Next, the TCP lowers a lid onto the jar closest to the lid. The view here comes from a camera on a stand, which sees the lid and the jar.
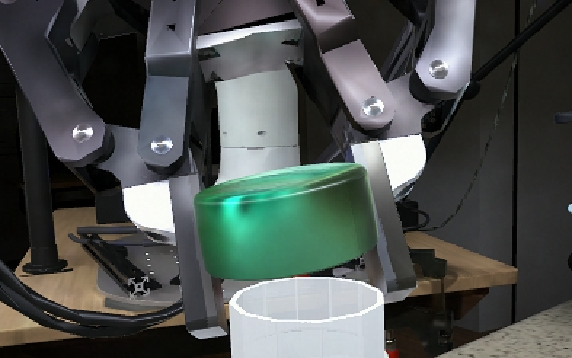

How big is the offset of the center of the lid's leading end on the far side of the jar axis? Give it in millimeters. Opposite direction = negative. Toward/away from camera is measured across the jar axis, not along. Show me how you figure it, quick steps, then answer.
Bottom at (291, 251), jar at (306, 296)
Gap along the axis ≈ 10.4 mm
Pushed straight on, it lands at (293, 294)
Its miss has a component of 3.0 px further from the camera
Scale that way ≈ 1.23 px/mm
Offset = 3.0 / 1.23 = 2.4 mm
=> 2.4
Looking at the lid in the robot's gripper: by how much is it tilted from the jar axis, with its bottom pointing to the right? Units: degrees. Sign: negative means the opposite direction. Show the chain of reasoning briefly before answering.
Bottom at (291, 251)
10 mm back along its center line: (284, 210)
If it were straight, that would be at (289, 209)
The difference has a component of 5.7 px to the left
At about 4.29 px/mm, that's 5.7 / 4.29 = 1.3 mm
Its upper end leans asin(1.3 / 10) = 7° that way, so its bottom points to the right
=> 7
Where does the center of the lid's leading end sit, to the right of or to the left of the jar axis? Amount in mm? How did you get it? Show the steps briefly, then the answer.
Bottom at (291, 251), jar at (306, 296)
Gap along the axis ≈ 10.4 mm
Pushed straight on, it lands at (293, 294)
Its miss has a component of 13.7 px to the left
Scale that way ≈ 4.25 px/mm
Offset = 13.7 / 4.25 = 3.2 mm
=> 3.2 mm left
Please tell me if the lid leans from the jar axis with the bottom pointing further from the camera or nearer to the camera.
further
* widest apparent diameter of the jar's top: 153 px
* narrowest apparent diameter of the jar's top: 46 px
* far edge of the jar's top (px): (305, 276)
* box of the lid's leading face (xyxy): [204, 228, 379, 281]
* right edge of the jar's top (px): (384, 294)
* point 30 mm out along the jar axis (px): (302, 168)
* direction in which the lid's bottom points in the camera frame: [0.17, 0.97, 0.16]
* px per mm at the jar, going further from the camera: 1.3
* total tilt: 8°
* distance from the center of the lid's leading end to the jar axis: 4.1 mm
